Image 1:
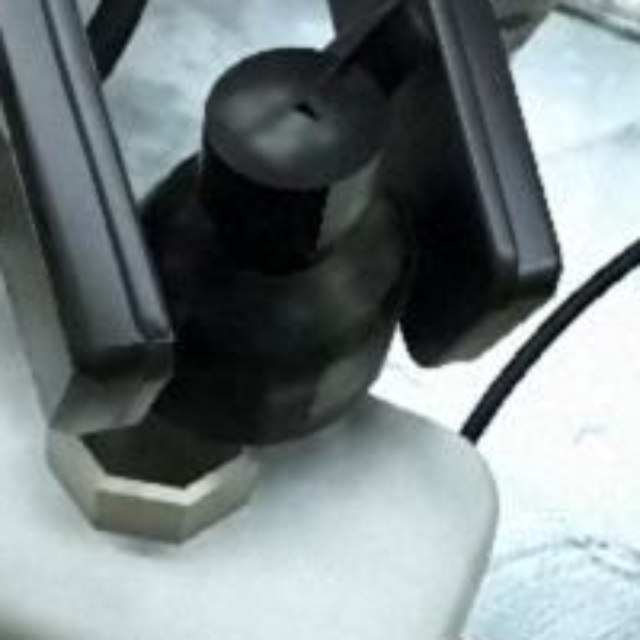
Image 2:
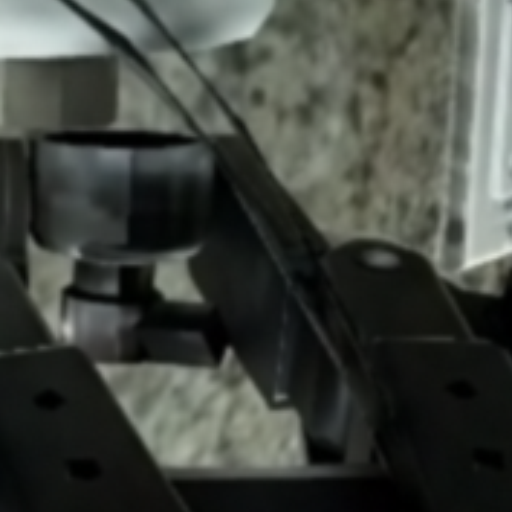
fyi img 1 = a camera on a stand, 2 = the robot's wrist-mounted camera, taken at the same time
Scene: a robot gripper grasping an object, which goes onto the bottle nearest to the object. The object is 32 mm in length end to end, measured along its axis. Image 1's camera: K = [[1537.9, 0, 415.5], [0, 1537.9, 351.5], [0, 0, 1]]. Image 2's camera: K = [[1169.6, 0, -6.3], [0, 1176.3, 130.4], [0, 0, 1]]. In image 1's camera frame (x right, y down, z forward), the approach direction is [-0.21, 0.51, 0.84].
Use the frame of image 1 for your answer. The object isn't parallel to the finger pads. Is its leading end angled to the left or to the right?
Right
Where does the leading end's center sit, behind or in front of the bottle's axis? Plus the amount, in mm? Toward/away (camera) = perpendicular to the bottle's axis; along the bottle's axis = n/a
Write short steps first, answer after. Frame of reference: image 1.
Image 1: leading end at [257, 331], bottle at [163, 402]
Image 2: leading end at [121, 134], bottle at [47, 119]
Let g be the gap along the axis, d the offset away from image 1's camera, and s the offset to the right in image 1
s ≈ 6.9 mm
In image 1 it looks 7.4 mm out along the axis: 0.48 g + 0.87 d - 0.05 s = 7.4
In image 2 it looks 1.7 mm out along the axis: 0.99 g + 0.11 d - 0.07 s = 1.7
Solving: g = 1.3 mm, d = 8.2 mm
Answer: Behind, 8.2 mm
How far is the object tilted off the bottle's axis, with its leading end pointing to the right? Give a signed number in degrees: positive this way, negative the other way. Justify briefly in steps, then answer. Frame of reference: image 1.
Leading end at [257, 331]
30 mm back along its center line: [299, 119]
If it were straight, that would be at [305, 119]
The difference has a component of 6.4 px to the left
At about 13.74 px/mm, that's 6.4 / 13.74 = 0.5 mm
Its rear end leans asin(0.5 / 30) = 1° that way, so its leading end points to the right
Answer: 1
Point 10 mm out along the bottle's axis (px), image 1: [171, 343]
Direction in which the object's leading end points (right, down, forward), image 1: [-0.19, 0.50, 0.84]
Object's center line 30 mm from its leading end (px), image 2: [109, 347]
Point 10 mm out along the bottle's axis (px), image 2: [45, 190]
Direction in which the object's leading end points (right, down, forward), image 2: [0.04, -0.99, -0.13]
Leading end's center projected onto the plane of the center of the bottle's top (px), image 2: [121, 124]
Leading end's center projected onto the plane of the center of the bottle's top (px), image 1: [255, 339]
